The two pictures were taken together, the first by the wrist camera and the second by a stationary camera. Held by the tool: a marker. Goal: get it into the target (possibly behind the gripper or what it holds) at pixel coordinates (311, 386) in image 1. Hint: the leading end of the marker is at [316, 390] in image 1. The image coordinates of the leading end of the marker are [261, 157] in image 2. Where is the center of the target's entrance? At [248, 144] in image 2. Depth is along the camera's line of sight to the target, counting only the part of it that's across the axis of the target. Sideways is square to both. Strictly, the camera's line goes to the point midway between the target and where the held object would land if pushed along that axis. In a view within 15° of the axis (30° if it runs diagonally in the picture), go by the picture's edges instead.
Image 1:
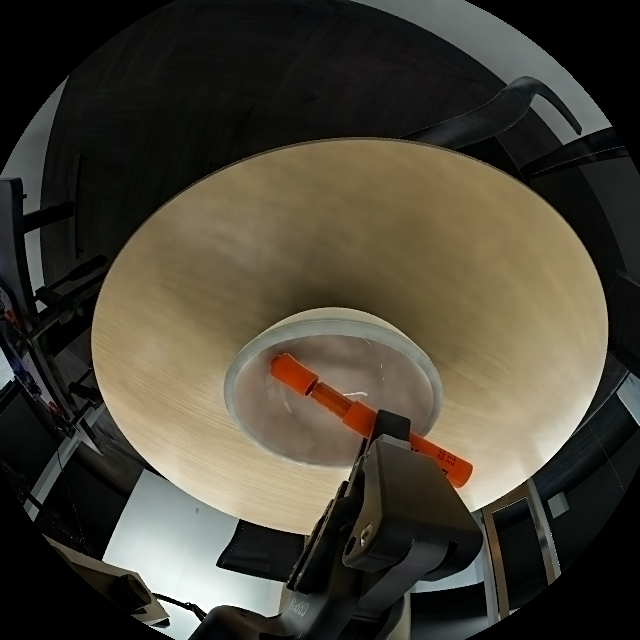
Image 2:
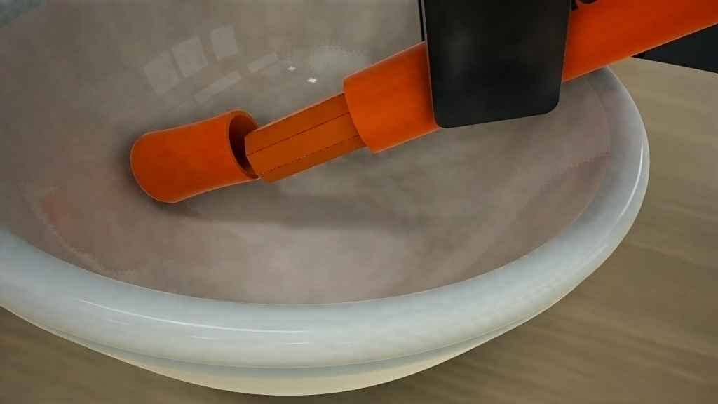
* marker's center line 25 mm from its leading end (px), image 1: [347, 410]
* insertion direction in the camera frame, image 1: [-0.82, -0.47, 0.32]
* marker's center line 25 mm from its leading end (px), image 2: [353, 118]
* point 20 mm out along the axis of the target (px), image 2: [321, 124]
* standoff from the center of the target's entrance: 3.2 mm
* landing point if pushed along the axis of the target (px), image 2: [250, 159]
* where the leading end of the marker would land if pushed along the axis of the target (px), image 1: [312, 387]
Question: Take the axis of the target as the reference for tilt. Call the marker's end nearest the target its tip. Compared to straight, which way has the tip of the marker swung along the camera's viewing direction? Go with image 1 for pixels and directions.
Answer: Away from the camera
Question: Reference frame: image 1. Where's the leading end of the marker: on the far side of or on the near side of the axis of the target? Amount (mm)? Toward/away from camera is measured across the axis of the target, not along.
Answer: 3.8 mm to the far side
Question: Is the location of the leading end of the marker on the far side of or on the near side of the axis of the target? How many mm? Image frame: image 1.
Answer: 3.8 mm to the far side
